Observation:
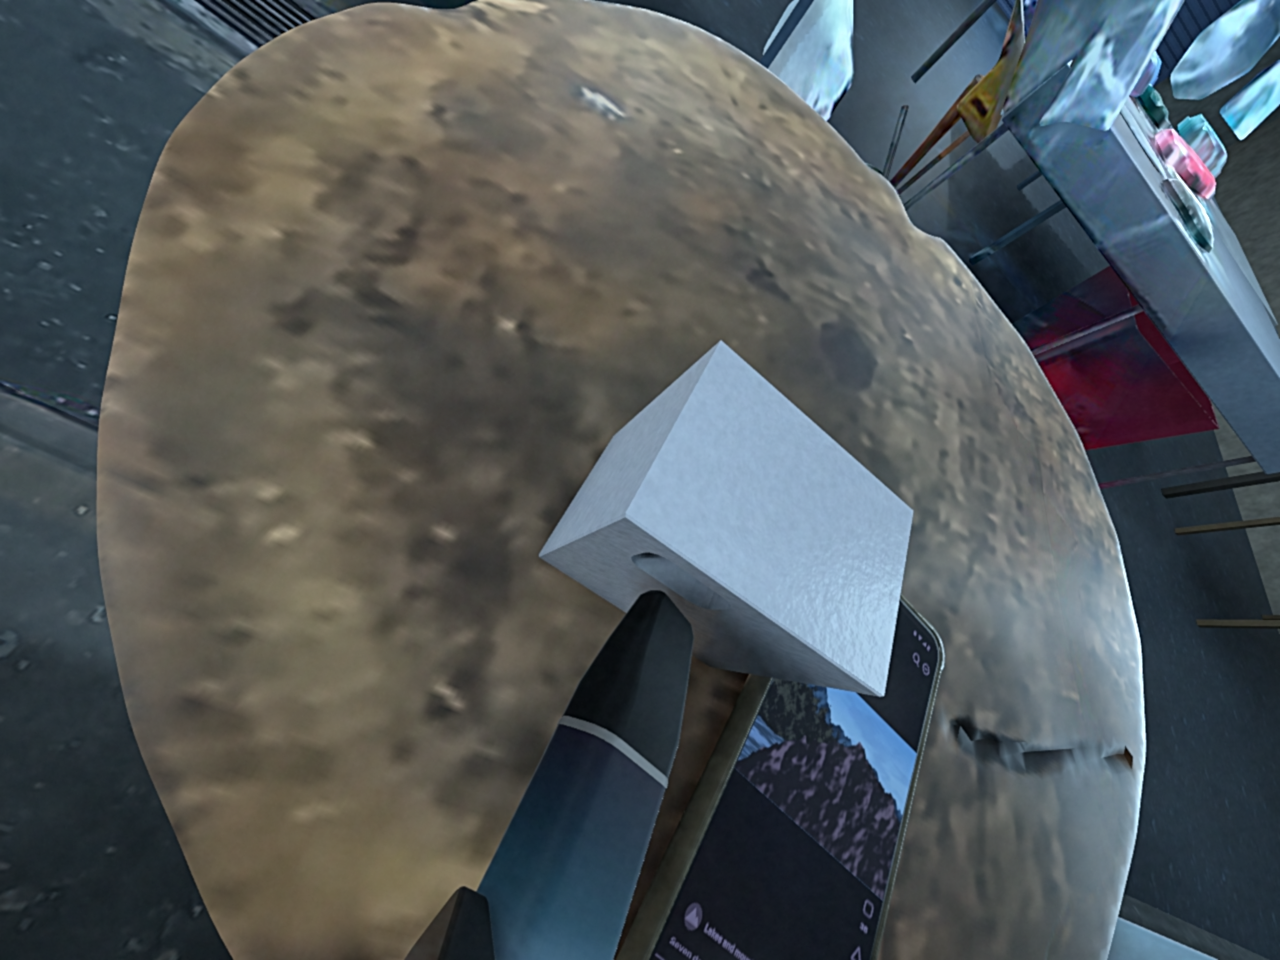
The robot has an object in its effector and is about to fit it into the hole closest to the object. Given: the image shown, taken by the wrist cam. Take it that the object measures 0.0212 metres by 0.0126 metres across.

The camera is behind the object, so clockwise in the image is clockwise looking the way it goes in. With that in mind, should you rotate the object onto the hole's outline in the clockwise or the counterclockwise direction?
Rotate it in the counterclockwise direction.
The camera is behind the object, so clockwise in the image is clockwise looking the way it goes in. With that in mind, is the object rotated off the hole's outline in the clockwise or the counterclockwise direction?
It's rotated off in the clockwise direction.
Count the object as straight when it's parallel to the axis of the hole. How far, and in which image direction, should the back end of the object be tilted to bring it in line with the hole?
2° to the left
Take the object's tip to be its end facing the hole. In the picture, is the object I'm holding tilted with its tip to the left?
Yes
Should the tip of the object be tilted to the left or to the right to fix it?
The tip should be tilted to the right.
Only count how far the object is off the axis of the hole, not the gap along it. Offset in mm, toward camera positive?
-2.4 mm
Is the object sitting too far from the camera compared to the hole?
Yes
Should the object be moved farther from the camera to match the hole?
No
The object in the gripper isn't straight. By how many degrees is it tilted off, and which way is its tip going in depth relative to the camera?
11°, tip away from the camera
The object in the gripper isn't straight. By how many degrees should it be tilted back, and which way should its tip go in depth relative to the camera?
11°, tip toward the camera
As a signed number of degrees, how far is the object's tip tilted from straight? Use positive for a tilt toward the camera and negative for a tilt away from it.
-11°
